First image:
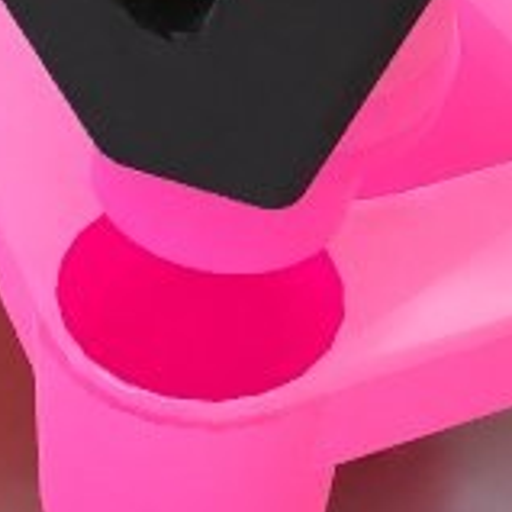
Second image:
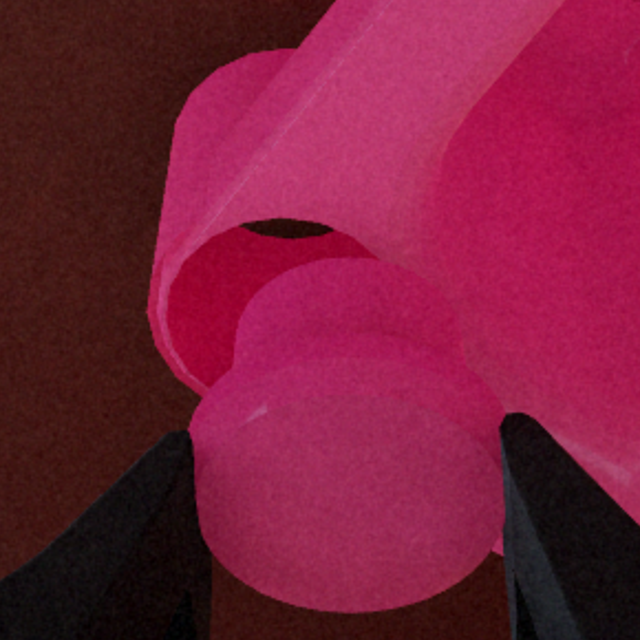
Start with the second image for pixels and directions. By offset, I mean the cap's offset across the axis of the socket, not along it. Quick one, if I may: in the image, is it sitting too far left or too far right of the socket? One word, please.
right
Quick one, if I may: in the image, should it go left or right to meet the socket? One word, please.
left
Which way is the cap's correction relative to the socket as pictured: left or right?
Left
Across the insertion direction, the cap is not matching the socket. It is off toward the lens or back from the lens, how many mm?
Toward the lens, 2.3 mm.
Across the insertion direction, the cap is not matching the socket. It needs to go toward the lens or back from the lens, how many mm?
Back from the lens, 2.3 mm.
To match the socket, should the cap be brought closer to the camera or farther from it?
Farther
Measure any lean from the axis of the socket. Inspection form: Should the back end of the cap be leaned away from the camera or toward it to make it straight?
The back end should be leaned 6° toward the camera.
